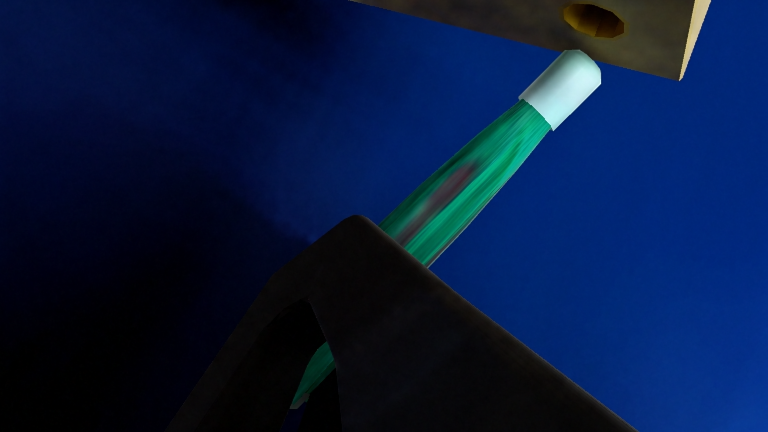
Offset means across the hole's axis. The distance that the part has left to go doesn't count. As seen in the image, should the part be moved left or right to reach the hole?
Left
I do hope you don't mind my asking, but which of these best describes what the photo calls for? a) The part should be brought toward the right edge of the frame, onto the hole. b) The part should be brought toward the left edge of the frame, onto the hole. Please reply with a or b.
b
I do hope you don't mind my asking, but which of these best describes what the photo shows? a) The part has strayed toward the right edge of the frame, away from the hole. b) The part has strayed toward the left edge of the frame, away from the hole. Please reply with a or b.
a
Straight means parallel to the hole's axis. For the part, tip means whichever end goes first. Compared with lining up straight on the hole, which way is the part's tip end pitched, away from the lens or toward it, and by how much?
Toward the lens, 10°
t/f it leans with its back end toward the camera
false
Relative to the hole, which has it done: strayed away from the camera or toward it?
away
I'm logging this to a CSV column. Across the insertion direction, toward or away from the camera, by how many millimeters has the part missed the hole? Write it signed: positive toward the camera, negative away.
-5.1
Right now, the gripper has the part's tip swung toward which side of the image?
Right
